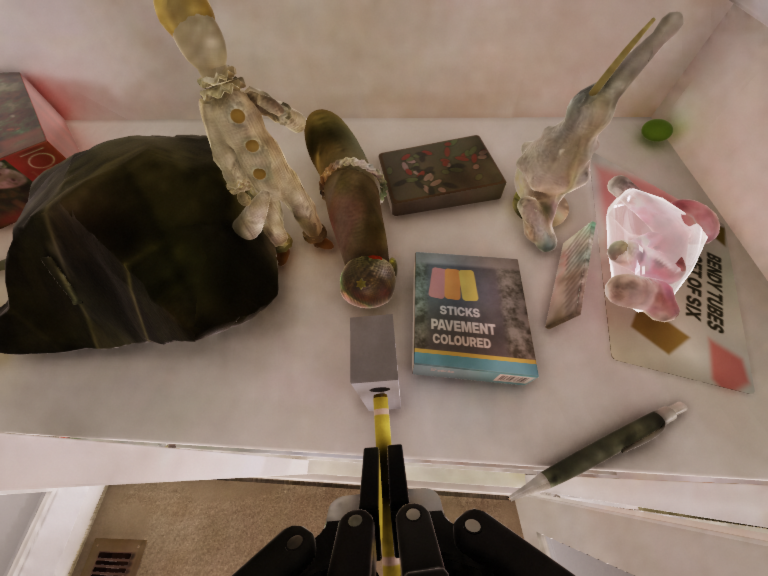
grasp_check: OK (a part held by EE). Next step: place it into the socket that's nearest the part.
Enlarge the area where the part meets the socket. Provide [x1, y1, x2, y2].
[340, 360, 440, 460]
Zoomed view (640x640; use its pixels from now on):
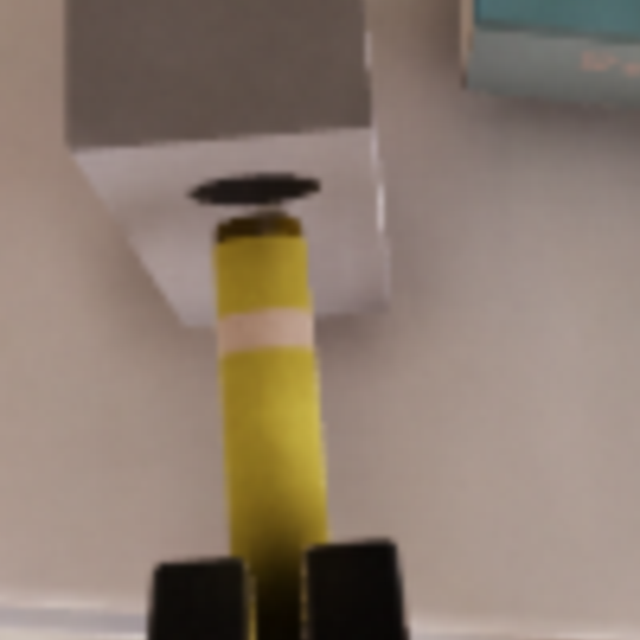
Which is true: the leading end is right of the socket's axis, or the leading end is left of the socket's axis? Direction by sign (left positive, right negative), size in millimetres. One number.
0
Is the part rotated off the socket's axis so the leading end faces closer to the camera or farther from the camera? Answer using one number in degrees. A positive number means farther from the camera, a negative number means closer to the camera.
0
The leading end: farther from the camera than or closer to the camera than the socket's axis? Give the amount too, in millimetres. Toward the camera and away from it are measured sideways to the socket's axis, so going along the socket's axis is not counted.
Unclear from this view: probably between 5 mm closer and 6 mm farther. I'd look again from closer, or from another side.
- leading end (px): (257, 221)
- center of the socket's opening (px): (254, 190)
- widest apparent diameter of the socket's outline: 133 px
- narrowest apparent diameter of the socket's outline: 30 px
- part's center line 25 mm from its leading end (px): (280, 555)
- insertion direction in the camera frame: [-0.06, -0.85, 0.52]
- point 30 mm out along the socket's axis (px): (276, 597)
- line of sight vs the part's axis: 78 degrees
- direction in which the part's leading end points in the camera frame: [-0.08, -0.85, 0.52]
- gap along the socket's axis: 2 mm
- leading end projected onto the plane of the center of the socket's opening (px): (256, 196)
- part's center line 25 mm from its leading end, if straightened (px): (275, 555)
